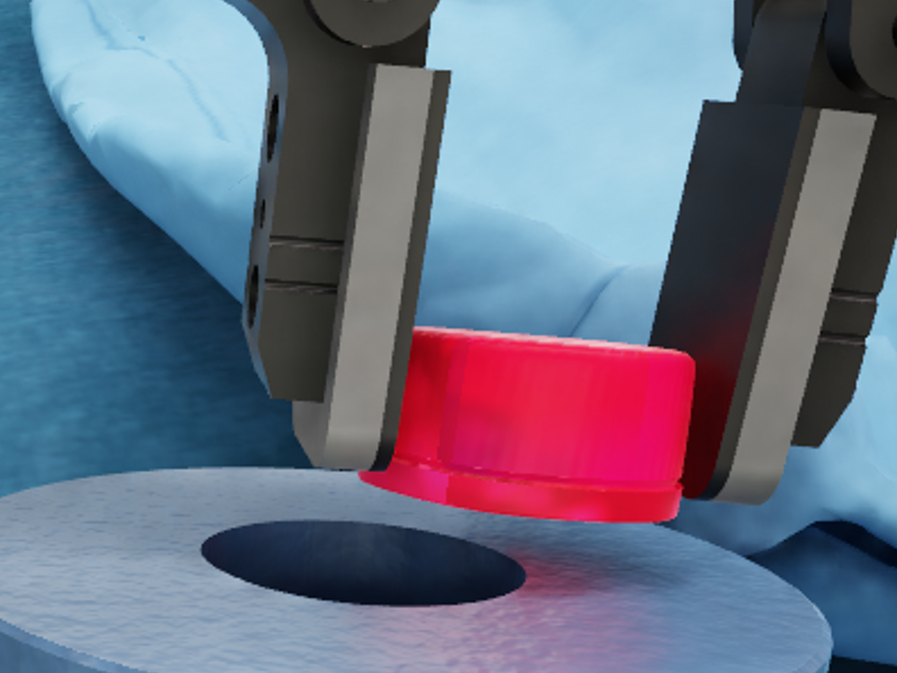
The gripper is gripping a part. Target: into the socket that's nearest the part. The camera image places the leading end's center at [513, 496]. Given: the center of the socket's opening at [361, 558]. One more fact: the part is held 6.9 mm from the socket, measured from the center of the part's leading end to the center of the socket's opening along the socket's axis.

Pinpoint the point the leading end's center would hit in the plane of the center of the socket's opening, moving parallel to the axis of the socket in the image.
[505, 561]

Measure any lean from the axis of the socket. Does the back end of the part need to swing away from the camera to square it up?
No

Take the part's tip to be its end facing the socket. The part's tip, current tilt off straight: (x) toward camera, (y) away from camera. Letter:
x

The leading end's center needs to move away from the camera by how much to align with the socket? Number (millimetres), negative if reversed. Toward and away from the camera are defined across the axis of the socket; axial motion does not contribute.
-4.9

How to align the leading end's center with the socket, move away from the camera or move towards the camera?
Towards

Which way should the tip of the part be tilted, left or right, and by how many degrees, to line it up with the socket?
Right, 2 degrees

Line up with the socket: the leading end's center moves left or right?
Left

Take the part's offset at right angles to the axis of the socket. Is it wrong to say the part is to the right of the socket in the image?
No
